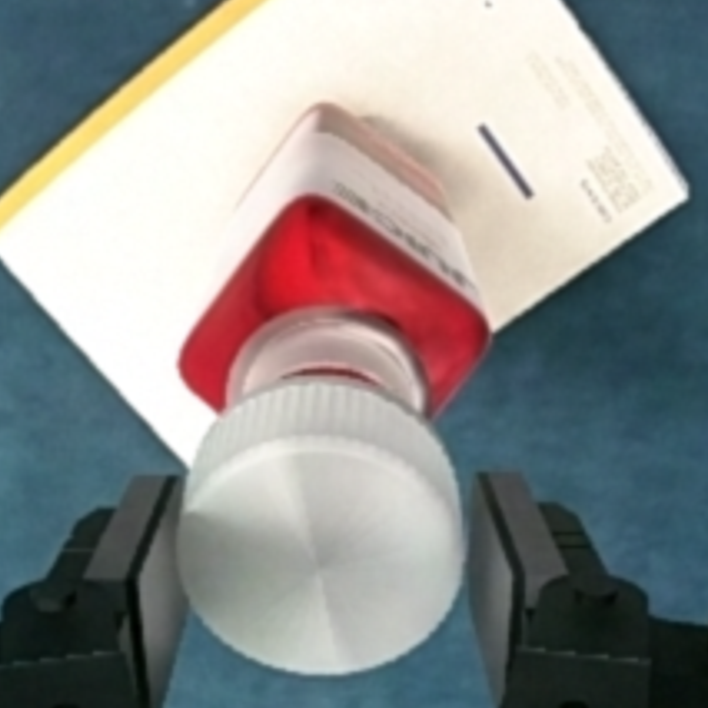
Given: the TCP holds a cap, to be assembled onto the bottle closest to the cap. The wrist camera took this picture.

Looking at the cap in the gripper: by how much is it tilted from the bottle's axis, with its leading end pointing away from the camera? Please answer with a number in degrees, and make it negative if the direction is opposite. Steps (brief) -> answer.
Leading end at (322, 496)
10 mm back along its center line: (321, 532)
If it were straight, that would be at (321, 531)
The difference has a component of 1.9 px further from the camera
At about 5.94 px/mm, that's 1.9 / 5.94 = 0.3 mm
Its tail end leans asin(0.3 / 10) = 2° that way, so its leading end points nearer to the camera
=> -2
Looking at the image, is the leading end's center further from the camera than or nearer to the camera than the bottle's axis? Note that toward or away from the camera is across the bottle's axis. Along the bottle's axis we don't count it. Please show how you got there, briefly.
Leading end at (322, 496), bottle at (326, 449)
Gap along the axis ≈ 32.1 mm
Pushed straight on, it lands at (325, 406)
Its miss has a component of 43.0 px nearer to the camera
Scale that way ≈ 5.0 px/mm
Offset = 43.0 / 5.0 = 8.6 mm
=> nearer
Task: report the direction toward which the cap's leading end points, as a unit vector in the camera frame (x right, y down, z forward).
[0.01, -0.50, 0.87]
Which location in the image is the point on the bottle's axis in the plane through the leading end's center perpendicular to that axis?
(323, 544)
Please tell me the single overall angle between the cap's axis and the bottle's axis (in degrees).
2°
